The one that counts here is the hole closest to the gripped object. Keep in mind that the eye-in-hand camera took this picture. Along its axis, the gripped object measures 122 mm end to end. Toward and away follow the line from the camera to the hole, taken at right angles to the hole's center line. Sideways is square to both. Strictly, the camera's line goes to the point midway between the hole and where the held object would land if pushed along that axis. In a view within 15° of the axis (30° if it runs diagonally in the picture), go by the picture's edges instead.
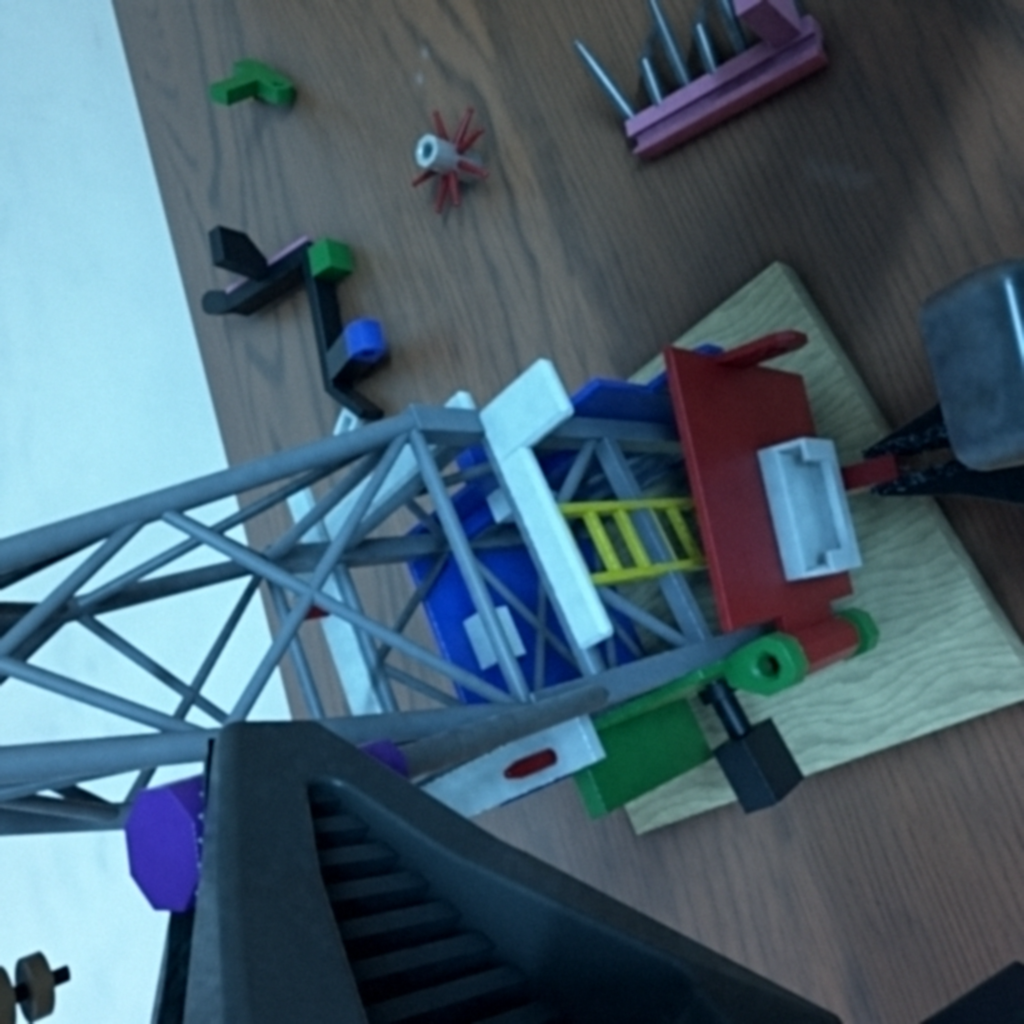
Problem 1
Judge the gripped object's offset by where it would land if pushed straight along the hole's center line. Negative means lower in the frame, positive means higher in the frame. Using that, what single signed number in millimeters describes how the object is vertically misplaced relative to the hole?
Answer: +7.7 mm

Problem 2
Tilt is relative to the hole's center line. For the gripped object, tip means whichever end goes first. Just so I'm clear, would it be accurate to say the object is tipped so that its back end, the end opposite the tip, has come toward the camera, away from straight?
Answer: Yes

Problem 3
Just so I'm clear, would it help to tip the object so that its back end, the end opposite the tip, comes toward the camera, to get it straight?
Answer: No

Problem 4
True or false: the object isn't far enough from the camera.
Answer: False

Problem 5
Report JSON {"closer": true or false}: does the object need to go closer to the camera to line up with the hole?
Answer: {"closer": true}

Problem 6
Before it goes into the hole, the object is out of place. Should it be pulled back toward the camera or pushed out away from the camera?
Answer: Pulled back
